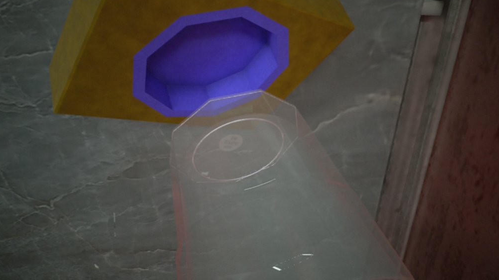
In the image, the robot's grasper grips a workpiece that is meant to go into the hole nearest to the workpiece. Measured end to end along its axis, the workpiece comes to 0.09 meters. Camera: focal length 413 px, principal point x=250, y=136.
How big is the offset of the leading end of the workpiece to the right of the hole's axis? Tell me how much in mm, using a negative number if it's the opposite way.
-1.0
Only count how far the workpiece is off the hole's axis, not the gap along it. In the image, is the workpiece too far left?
Yes
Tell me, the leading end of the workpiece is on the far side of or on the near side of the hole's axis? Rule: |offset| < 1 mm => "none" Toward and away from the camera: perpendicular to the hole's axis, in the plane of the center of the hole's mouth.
Far side
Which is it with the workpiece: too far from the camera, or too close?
Too far from the camera, 4.2 mm.
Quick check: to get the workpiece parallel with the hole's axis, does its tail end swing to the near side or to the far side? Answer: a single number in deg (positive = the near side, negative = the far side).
-11
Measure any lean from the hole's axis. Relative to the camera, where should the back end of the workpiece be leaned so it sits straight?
Away from the camera
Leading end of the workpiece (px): x=235, y=139
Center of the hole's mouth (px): x=213, y=70
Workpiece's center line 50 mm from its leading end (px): x=267, y=231
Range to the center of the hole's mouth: 21.5 cm
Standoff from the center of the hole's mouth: 39.4 mm
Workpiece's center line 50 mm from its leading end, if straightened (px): x=268, y=239
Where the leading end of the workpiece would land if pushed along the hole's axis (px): x=213, y=76
